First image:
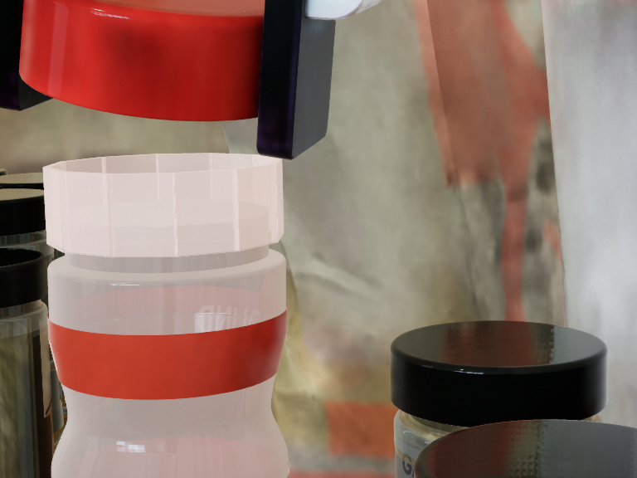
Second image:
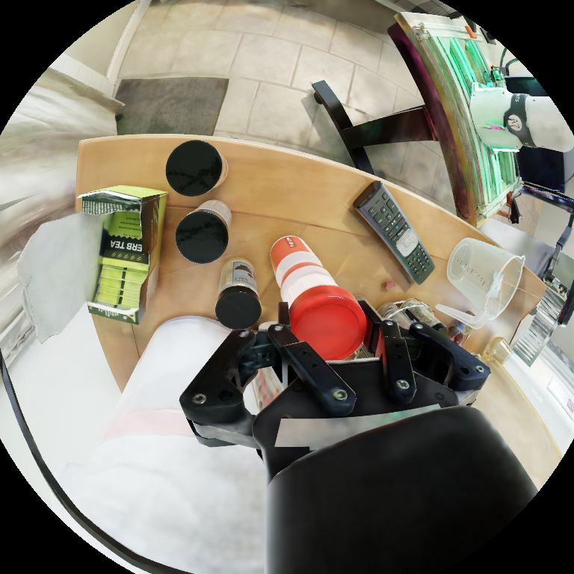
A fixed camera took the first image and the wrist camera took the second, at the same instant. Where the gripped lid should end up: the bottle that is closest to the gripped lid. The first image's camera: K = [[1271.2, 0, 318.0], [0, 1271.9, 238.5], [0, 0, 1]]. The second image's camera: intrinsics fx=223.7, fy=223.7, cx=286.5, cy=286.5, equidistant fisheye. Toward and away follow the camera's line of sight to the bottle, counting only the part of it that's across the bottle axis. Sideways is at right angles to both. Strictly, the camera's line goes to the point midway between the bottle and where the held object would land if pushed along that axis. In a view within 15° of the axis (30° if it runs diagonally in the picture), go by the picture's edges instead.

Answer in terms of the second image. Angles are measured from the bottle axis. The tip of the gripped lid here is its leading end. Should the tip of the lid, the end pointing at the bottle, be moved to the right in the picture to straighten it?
No

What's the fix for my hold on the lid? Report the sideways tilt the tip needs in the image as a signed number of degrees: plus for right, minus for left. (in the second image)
-6.3°

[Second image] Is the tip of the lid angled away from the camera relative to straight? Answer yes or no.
yes

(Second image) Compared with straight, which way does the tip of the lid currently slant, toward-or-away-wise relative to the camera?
Away from the camera

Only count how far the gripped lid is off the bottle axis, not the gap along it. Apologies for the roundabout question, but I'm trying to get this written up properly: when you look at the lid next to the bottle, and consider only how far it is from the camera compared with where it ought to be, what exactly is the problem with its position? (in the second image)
It's too close to the camera

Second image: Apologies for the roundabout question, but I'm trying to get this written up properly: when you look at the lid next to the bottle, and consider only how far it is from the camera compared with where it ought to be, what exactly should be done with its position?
Move it farther from the camera

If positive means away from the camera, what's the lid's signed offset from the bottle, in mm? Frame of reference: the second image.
-2 mm
